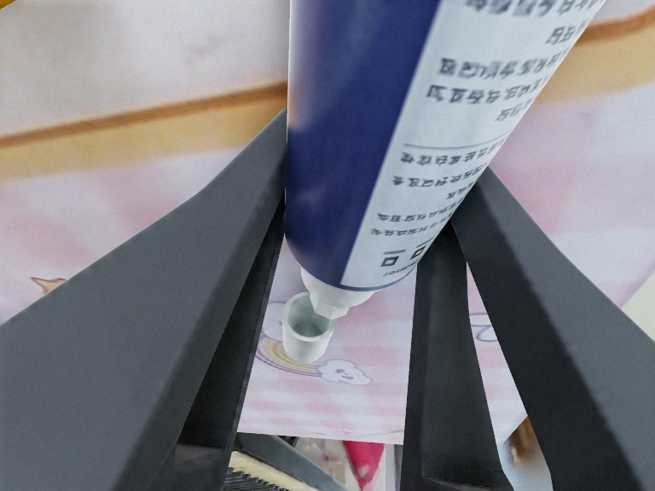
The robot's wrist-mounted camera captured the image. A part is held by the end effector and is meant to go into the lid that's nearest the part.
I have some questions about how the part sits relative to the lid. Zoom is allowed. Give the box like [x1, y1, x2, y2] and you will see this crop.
[240, 170, 460, 390]
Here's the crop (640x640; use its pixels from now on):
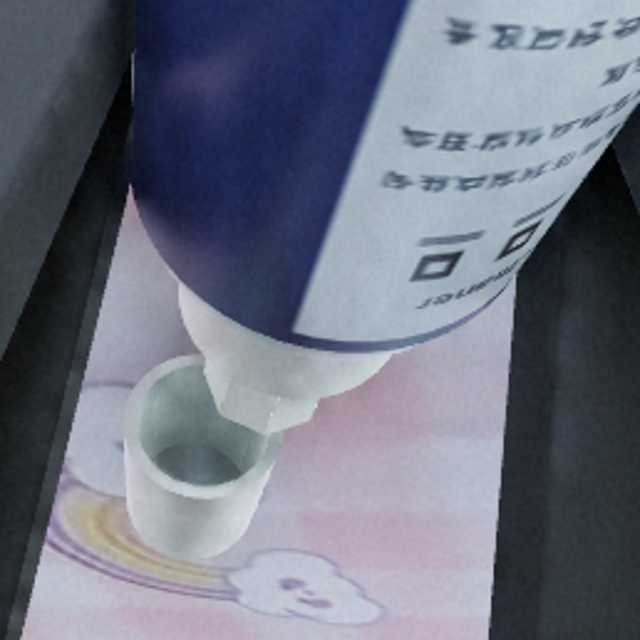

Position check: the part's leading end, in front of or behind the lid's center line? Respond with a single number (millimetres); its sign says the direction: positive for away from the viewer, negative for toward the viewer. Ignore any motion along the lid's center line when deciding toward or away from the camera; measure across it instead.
+4

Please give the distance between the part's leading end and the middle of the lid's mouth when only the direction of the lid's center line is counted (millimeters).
7 mm

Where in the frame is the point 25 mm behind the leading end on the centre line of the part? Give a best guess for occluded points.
(300, 272)

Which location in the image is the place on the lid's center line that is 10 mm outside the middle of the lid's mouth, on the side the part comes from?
(211, 381)

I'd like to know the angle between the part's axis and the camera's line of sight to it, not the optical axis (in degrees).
23°

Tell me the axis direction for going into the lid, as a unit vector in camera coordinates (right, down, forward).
[-0.12, 0.60, 0.79]

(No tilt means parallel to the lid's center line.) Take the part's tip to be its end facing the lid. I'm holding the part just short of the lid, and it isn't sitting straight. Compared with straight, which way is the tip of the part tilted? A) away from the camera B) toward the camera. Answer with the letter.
A

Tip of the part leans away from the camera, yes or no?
Yes

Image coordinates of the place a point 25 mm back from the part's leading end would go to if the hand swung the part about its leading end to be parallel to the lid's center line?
(299, 246)

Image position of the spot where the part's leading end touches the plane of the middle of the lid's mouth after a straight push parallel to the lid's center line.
(258, 402)

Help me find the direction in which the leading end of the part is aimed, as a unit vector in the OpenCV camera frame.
[-0.12, 0.51, 0.85]

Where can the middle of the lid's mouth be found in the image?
(204, 422)

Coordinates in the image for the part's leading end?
(265, 375)
